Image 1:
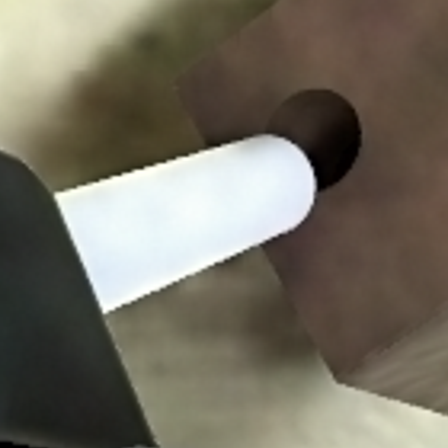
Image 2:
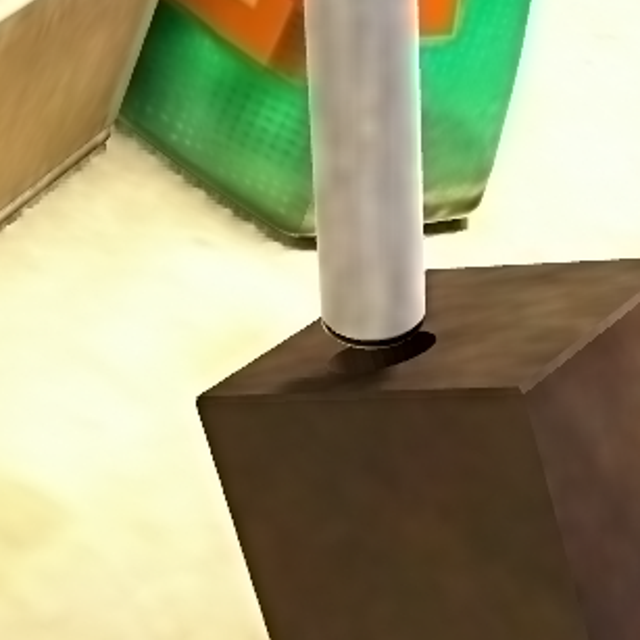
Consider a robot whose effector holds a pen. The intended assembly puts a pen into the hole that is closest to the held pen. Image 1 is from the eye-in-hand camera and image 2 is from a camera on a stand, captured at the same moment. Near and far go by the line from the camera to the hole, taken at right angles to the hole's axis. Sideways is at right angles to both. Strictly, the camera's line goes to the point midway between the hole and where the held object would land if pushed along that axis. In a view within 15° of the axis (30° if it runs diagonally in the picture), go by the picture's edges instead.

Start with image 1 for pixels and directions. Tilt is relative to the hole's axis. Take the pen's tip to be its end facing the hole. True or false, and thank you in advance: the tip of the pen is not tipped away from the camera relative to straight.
False

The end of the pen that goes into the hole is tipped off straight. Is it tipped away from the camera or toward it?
away

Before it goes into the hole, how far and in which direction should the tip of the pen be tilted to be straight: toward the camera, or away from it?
14° toward the camera

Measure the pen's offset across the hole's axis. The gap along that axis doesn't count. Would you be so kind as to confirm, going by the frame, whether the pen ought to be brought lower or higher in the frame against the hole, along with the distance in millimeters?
Higher, 4.6 mm

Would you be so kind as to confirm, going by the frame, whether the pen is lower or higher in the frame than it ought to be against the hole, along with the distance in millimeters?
Lower, 4.6 mm

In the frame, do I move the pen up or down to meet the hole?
up

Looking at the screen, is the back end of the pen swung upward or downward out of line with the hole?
downward

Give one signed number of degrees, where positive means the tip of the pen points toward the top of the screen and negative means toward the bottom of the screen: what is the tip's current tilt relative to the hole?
14
